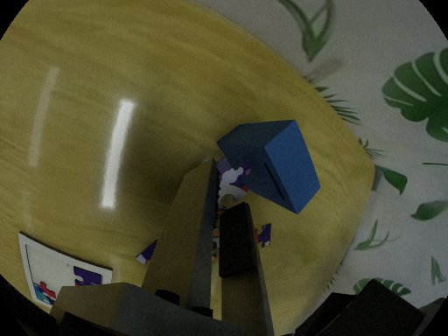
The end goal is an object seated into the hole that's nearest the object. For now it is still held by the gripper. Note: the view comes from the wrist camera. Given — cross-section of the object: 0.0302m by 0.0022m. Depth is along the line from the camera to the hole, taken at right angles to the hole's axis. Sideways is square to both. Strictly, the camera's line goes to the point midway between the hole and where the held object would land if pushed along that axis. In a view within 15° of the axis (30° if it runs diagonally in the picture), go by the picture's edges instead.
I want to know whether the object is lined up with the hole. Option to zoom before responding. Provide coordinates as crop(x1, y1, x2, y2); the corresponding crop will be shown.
crop(180, 100, 330, 250)
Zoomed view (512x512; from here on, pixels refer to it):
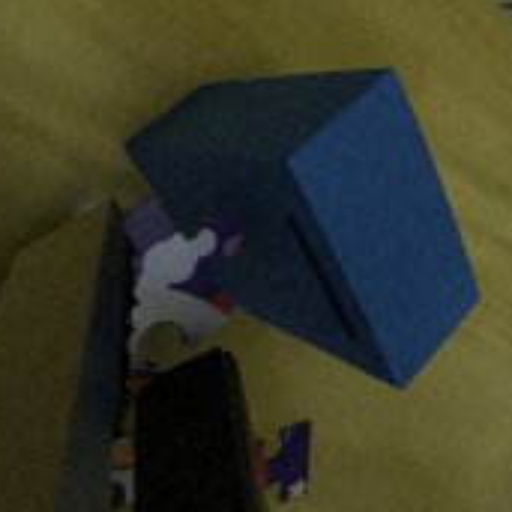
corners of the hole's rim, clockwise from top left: (280, 210), (293, 213), (359, 341), (347, 336)

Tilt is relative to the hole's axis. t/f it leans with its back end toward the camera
false

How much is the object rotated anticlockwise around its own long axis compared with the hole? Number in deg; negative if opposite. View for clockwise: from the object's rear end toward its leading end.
-1.9
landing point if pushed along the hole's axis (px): (248, 209)
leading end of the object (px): (236, 220)

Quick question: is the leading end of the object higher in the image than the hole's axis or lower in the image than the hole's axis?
higher

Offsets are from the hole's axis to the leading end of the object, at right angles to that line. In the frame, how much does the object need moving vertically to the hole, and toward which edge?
19.3 mm, toward the bottom edge
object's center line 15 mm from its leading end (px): (176, 271)
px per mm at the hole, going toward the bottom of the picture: 5.4

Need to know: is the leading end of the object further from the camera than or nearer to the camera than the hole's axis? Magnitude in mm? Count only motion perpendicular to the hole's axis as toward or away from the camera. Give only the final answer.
4.2 mm further
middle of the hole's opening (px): (323, 280)
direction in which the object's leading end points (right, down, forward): [0.76, -0.64, 0.14]
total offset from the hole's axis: 19.8 mm
